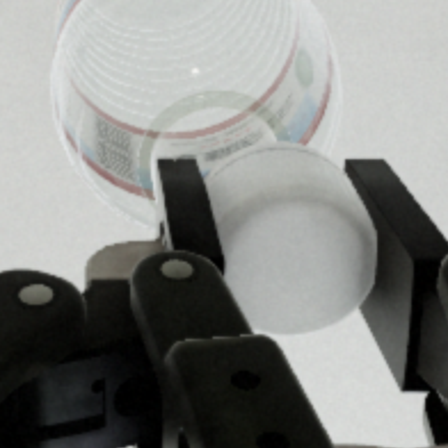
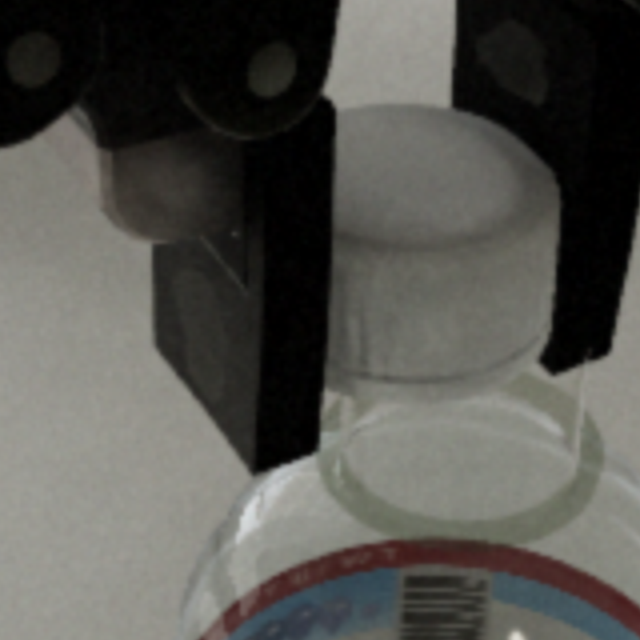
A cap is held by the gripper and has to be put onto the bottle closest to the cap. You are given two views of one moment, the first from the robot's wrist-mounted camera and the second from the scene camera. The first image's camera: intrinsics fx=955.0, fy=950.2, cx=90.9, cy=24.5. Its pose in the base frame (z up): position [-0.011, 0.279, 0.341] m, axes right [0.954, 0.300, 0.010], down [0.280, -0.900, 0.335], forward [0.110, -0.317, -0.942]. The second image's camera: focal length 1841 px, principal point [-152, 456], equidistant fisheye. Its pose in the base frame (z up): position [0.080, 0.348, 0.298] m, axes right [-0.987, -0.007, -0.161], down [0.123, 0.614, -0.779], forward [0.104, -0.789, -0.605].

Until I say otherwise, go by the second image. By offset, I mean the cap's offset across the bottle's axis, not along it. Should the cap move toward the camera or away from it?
away

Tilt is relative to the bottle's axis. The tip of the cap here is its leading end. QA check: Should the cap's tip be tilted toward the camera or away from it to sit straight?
The tip should be tilted 2° toward the camera.

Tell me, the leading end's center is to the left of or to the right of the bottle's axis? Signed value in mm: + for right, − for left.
-6.3

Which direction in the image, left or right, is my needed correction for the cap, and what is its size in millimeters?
Right, 6.3 mm
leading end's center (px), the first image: [274, 218]
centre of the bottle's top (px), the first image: [216, 165]
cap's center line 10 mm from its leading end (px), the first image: [285, 248]
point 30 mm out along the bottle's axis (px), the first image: [241, 254]
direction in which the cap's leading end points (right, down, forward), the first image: [0.00, -0.29, 0.96]
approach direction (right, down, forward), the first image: [-0.01, -0.33, 0.94]
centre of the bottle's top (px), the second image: [460, 442]
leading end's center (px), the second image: [401, 308]
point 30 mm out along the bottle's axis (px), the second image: [470, 184]
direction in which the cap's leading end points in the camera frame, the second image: [0.14, 0.76, 0.64]
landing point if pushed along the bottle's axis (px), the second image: [397, 463]
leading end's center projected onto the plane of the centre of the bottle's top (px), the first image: [255, 166]

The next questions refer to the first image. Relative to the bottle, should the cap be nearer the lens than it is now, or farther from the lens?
Nearer

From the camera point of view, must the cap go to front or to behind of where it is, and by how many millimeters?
To front, 2.5 mm
